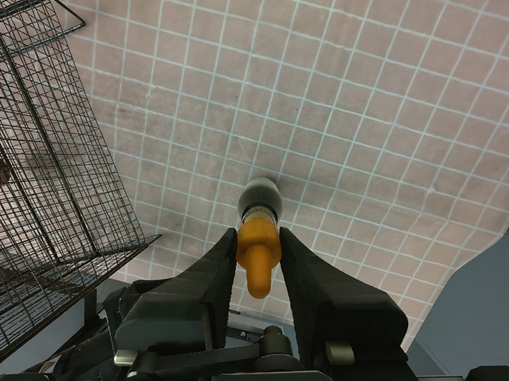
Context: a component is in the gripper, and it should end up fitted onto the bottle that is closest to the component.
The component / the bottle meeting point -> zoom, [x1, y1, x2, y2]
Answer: [190, 190, 330, 330]
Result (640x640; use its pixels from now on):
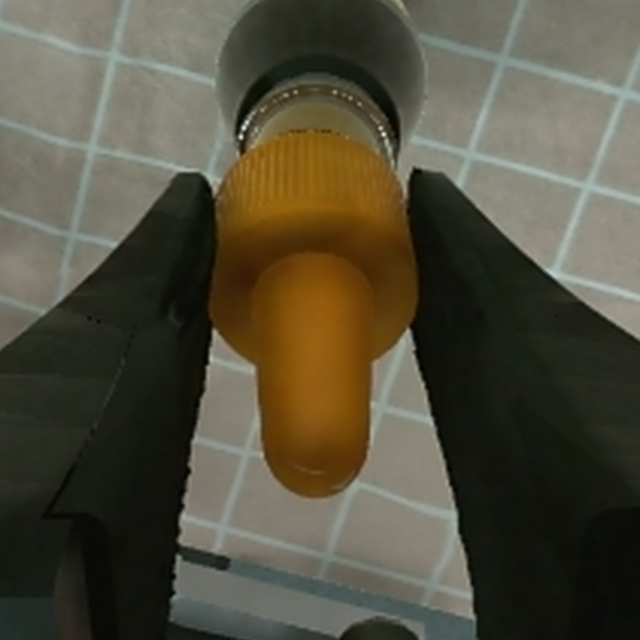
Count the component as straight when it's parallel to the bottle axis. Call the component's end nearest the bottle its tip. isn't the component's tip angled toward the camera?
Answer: yes
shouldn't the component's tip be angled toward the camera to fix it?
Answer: no
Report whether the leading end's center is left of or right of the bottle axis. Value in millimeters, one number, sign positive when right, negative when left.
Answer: -0.1
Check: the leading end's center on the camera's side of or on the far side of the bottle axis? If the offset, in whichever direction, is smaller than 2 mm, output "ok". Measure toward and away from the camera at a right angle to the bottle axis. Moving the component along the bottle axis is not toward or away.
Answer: ok
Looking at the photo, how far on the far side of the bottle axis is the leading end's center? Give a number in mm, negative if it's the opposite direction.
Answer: 0.2
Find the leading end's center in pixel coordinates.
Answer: (310, 213)
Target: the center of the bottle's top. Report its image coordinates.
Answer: (312, 199)
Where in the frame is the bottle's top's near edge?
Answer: (317, 128)
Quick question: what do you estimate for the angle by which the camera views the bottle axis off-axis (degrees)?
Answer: 26.2°
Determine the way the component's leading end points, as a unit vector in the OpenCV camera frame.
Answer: [0.00, -0.33, 0.94]
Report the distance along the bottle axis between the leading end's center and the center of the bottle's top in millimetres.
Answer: 4.8 mm
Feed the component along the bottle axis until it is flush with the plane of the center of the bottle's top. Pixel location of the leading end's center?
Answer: (311, 200)
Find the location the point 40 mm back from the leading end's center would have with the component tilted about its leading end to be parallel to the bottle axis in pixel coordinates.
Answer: (297, 388)
